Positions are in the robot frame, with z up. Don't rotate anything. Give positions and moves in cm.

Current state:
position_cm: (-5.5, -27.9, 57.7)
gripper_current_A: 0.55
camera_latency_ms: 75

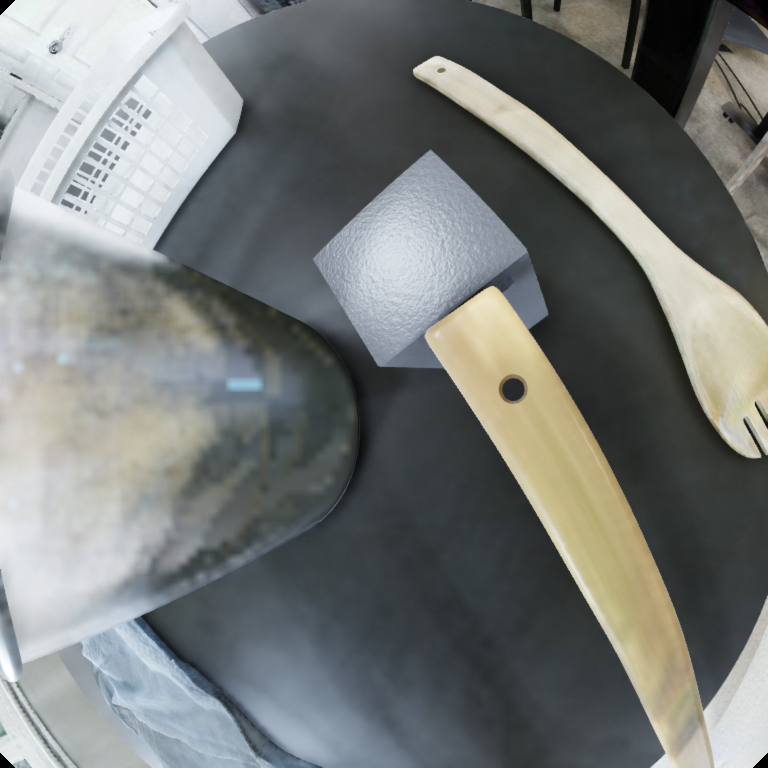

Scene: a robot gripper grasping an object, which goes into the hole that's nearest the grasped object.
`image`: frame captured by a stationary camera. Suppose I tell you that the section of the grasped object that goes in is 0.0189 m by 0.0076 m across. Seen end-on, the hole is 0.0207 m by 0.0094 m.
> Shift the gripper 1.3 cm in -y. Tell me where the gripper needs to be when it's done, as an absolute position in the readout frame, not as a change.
(-5.5, -29.2, 57.7)

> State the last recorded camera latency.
75 ms
